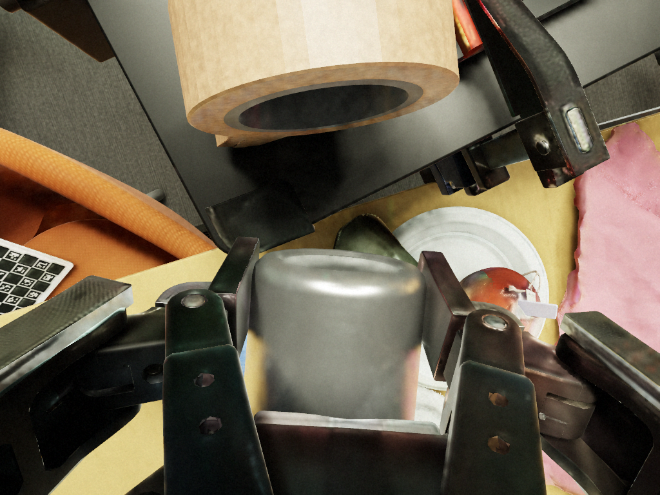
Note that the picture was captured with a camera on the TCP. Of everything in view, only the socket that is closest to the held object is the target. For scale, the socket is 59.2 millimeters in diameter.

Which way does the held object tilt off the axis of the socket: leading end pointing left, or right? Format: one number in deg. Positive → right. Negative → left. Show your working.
Leading end at (340, 258)
30 mm back along its center line: (332, 351)
If it were straight, that would be at (353, 351)
The difference has a component of 20.2 px left
At about 3.15 px/mm, that's 20.2 / 3.15 = 6.4 mm
Its rear end leans asin(6.4 / 30) = 12° that way, so its leading end points right
So: 12
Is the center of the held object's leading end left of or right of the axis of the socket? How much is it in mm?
left, 0.9 mm
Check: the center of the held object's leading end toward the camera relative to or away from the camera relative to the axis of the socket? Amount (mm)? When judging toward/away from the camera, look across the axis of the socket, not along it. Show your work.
Leading end at (340, 258), socket at (323, 111)
Gap along the axis ≈ 49.2 mm
Pushed straight in, it lands at (318, 94)
Its miss has a component of 17.1 px toward the camera
Scale that way ≈ 0.73 px/mm
Offset = 17.1 / 0.73 = 23.4 mm
So: toward, 23.4 mm
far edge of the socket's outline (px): (325, 126)
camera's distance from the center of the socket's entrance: 15.0 cm
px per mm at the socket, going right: 2.8
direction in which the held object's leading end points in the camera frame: [0.08, -0.99, -0.13]
